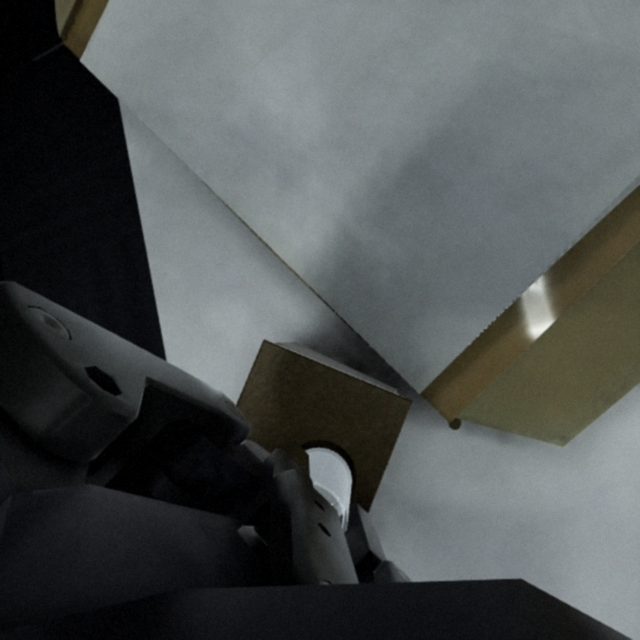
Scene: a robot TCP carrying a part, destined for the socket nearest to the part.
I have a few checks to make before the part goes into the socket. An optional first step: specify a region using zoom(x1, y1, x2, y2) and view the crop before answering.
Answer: zoom(240, 390, 390, 540)
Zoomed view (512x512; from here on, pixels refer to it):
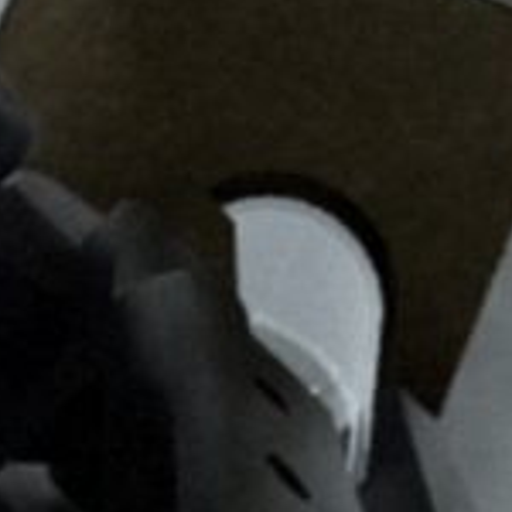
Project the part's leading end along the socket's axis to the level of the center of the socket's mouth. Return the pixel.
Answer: [273, 294]
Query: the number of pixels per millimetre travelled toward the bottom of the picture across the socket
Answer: 10.0
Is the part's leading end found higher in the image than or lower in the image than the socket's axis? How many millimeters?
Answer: higher, 0.3 mm
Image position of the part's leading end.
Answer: [273, 301]
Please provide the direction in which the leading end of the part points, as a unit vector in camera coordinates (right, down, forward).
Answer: [0.12, -0.05, 0.99]
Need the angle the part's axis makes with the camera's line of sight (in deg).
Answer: 22 degrees
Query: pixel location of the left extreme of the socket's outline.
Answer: [146, 298]
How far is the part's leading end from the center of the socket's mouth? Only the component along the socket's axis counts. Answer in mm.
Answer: Unclear when looking along the axis: roughly 0 to 6 mm. A look from the side would settle it.
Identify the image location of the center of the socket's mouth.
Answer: [272, 298]
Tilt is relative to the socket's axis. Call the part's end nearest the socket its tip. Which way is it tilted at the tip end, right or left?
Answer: right
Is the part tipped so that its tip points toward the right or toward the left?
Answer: Its tip points toward the right.
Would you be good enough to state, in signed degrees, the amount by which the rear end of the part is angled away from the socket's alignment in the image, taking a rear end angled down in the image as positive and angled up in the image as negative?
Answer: +7°
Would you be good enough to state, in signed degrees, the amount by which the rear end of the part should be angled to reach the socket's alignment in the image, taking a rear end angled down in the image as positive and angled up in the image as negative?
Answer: -7°
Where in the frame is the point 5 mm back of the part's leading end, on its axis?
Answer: [267, 320]
